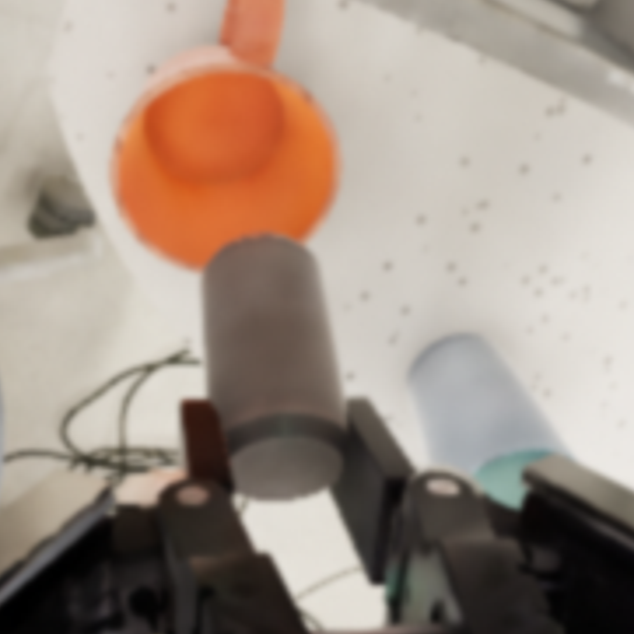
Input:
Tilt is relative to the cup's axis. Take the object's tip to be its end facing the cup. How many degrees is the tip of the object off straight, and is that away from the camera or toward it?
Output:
13.2°, toward the camera
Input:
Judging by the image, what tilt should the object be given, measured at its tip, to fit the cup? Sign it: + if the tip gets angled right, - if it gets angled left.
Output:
-4.5°
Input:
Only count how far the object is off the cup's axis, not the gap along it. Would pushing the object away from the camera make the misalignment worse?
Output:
Yes
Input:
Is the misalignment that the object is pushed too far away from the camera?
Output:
Yes
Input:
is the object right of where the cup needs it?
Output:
yes
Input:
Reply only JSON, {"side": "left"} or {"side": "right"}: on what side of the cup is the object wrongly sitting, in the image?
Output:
{"side": "right"}
